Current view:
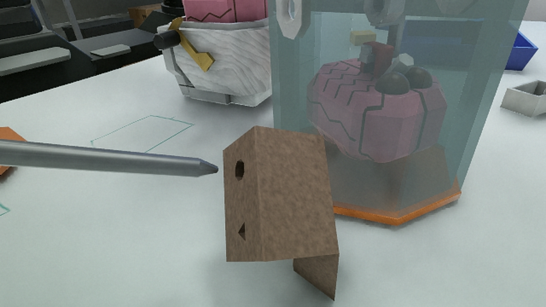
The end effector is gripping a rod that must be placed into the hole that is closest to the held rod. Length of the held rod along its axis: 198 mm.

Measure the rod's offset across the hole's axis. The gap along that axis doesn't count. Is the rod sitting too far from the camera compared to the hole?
Yes

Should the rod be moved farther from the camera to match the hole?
No
